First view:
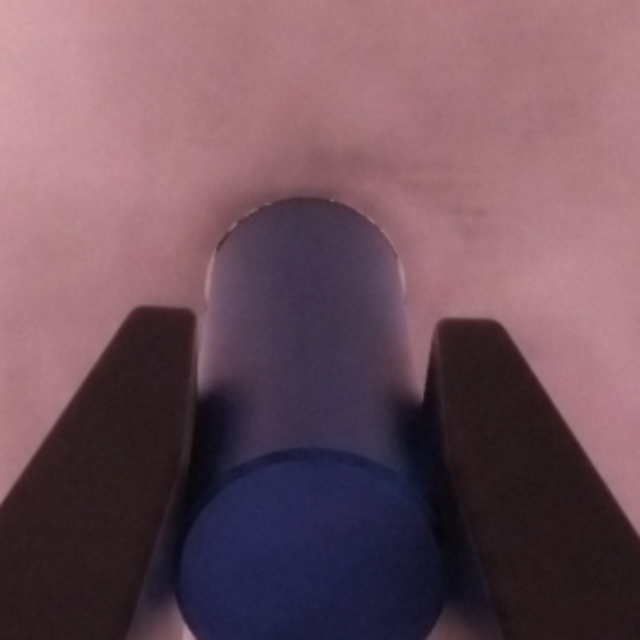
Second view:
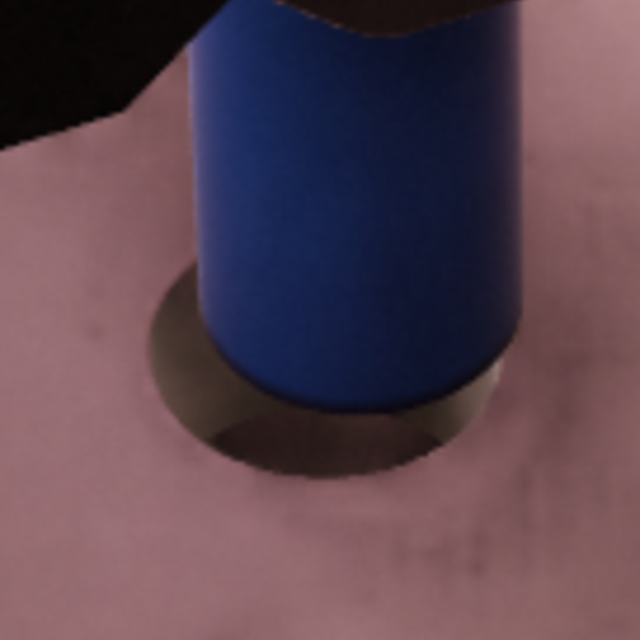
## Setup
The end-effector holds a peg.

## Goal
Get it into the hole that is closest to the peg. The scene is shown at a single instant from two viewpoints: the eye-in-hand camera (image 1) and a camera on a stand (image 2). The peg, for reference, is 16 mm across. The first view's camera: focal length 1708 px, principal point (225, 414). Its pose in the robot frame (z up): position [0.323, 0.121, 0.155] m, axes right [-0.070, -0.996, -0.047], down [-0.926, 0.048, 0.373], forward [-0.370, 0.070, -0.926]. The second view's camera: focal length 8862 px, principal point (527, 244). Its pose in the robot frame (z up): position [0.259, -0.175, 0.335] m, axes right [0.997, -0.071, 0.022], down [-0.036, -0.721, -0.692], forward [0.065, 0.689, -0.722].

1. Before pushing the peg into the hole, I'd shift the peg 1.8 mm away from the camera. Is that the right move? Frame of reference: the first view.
Yes. It's already straight, so go ahead.
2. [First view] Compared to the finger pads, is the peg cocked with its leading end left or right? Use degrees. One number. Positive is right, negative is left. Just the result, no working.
0
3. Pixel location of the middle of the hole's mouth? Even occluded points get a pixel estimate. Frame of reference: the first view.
(305, 295)
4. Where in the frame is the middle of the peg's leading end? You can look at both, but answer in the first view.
(305, 287)
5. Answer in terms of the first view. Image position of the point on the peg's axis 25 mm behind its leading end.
(307, 404)
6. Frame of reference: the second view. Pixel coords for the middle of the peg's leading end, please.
(362, 302)
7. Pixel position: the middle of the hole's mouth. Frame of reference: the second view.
(325, 346)
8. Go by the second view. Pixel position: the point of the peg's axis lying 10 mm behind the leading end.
(358, 161)
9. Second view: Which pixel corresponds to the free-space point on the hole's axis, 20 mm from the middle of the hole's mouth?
(327, 61)
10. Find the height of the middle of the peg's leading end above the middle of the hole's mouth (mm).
3.3
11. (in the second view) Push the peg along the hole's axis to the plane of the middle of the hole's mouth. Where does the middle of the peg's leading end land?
(361, 347)
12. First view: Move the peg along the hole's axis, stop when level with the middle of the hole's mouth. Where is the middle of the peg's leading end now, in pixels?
(305, 275)
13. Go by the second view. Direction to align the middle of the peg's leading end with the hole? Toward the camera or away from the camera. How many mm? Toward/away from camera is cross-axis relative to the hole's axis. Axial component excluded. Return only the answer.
0.0 mm
